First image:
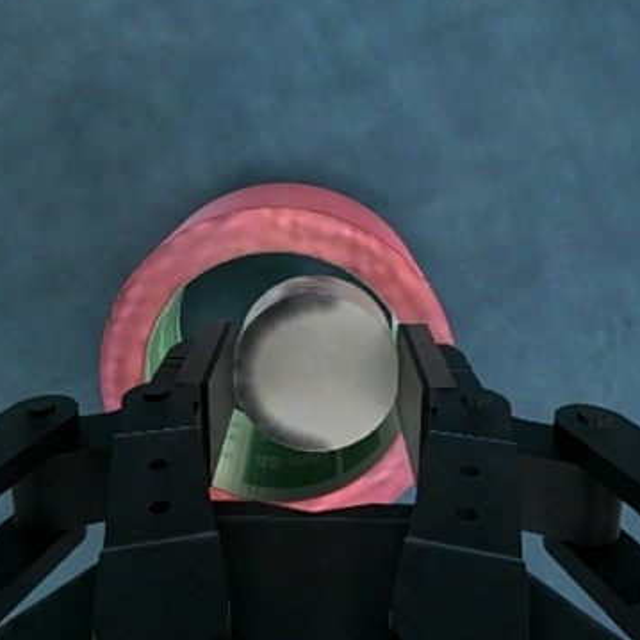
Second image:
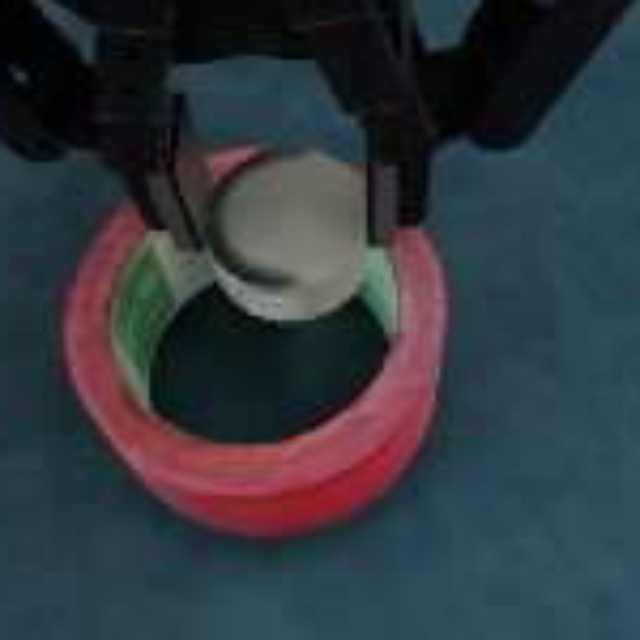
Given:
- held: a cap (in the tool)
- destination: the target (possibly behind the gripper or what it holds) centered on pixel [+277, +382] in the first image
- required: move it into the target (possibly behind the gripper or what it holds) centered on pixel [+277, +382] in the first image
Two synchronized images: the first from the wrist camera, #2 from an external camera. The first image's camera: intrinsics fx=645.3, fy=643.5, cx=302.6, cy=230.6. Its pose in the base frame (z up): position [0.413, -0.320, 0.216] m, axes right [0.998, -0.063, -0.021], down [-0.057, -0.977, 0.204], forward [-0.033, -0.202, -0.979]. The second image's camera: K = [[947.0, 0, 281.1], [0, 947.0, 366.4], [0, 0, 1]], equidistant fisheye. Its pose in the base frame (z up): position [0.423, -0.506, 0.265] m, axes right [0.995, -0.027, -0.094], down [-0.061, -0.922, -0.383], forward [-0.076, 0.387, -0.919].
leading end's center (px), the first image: [315, 347]
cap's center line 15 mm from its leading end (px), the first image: [315, 370]
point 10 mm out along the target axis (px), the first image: [274, 399]
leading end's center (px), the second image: [292, 251]
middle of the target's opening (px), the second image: [250, 304]
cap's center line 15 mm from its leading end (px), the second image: [286, 220]
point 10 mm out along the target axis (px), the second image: [245, 286]
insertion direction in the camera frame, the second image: [0.09, 0.38, 0.92]
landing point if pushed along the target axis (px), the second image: [293, 260]
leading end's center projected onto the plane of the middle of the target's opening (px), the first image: [315, 340]
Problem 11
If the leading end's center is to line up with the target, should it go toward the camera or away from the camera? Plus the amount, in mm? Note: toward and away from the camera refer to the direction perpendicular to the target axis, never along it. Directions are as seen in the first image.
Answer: away, 13.2 mm
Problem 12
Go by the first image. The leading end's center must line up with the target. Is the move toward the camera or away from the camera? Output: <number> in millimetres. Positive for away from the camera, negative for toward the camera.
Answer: 13.2
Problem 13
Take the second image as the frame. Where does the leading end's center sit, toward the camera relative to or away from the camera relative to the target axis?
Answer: away
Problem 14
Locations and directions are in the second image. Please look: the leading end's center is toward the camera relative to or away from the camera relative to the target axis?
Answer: away
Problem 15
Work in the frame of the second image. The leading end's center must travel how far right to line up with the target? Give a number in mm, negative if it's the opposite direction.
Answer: -13.3
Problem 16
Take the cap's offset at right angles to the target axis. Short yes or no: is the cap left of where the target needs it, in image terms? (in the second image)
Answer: No
